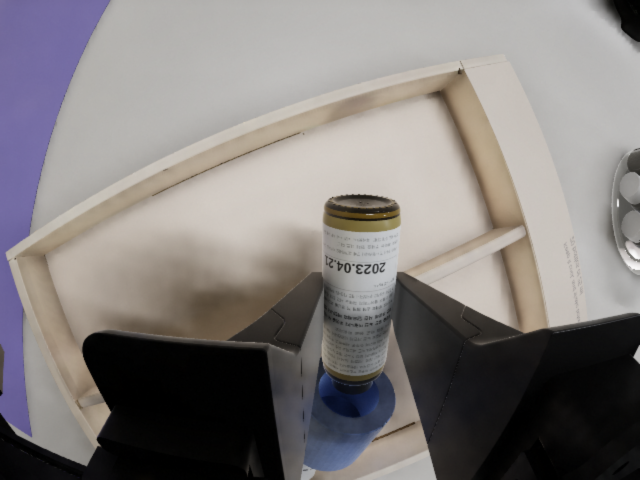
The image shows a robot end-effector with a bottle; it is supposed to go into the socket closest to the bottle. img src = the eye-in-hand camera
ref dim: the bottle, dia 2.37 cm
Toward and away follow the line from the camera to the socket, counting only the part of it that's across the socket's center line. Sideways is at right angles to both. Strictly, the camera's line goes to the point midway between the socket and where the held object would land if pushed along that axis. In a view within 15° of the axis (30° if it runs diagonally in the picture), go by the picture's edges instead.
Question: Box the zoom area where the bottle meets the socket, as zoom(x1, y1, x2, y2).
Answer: zoom(220, 160, 540, 480)
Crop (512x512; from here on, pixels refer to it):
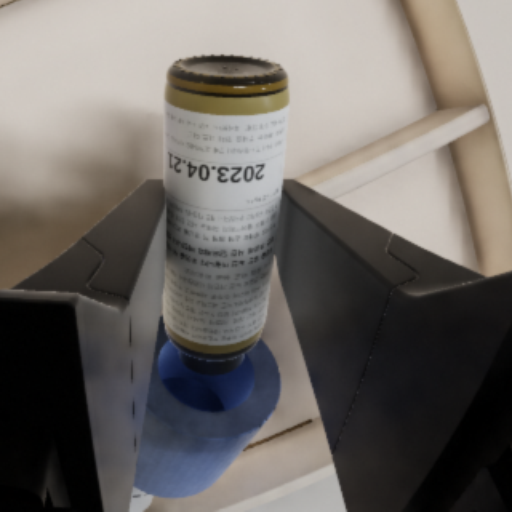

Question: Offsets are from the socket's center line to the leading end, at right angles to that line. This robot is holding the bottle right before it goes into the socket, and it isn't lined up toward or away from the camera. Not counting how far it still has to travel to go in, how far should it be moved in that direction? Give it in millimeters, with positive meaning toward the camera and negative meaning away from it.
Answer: +2.5 mm

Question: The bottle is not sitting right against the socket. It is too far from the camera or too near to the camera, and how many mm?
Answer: Too far from the camera, by 2.5 mm.

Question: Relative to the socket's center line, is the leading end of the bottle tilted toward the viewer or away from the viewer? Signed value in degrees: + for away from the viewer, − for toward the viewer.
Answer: -6
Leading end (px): (211, 352)
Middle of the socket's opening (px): (207, 369)
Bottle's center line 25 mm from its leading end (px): (217, 269)
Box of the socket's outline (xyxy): [157, 330, 254, 412]
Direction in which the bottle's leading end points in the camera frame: [0.00, 0.95, 0.32]
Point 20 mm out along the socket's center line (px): (231, 320)
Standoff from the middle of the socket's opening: 3.6 mm
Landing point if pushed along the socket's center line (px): (207, 360)
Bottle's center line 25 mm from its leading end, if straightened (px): (243, 286)
